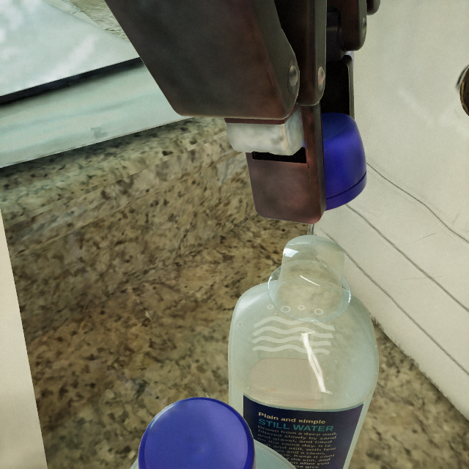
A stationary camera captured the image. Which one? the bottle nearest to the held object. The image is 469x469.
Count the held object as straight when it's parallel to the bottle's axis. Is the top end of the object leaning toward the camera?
No
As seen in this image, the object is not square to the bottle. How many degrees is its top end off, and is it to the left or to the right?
19.9 degrees, to the left
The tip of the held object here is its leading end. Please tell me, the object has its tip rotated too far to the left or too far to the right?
Too far to the right.
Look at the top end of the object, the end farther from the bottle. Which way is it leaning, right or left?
Left
